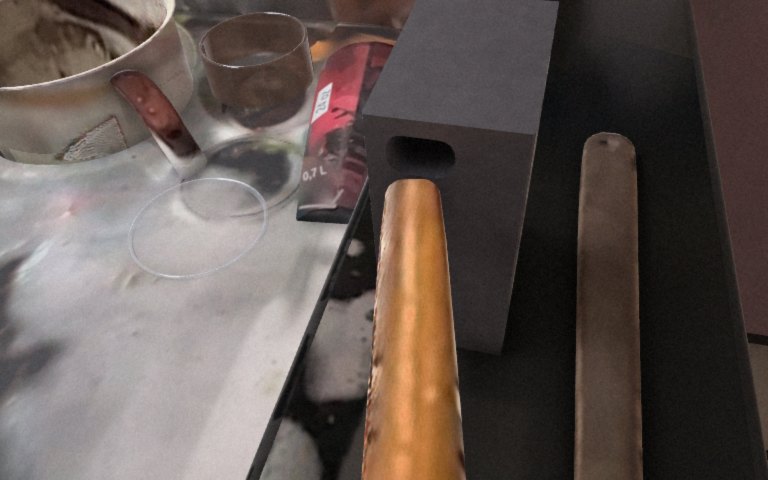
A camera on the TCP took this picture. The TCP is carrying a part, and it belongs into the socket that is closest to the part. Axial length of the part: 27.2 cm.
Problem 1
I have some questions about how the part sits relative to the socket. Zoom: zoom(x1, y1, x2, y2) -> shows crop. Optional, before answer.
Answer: zoom(280, 60, 610, 390)
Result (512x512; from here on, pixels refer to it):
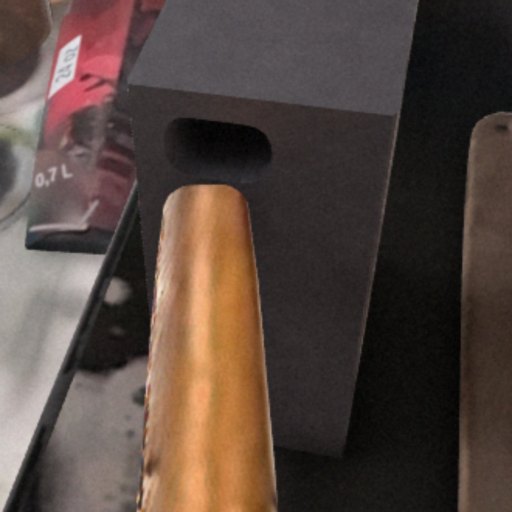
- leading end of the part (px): (206, 204)
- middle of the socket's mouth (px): (217, 151)
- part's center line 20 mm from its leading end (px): (206, 327)
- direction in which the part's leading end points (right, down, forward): [0.03, -0.77, 0.64]
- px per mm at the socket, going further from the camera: 5.7
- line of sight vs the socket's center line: 42 degrees
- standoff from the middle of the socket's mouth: 7.1 mm
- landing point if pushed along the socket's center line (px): (218, 169)
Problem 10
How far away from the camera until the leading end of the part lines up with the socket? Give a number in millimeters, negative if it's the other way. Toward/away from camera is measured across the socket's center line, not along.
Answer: -2.9
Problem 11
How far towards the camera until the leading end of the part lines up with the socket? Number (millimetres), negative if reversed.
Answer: 2.9
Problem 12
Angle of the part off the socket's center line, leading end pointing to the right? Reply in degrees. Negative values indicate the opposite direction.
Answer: -14
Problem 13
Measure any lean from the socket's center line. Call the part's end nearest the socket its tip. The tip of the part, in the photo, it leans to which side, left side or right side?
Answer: left
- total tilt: 14 degrees
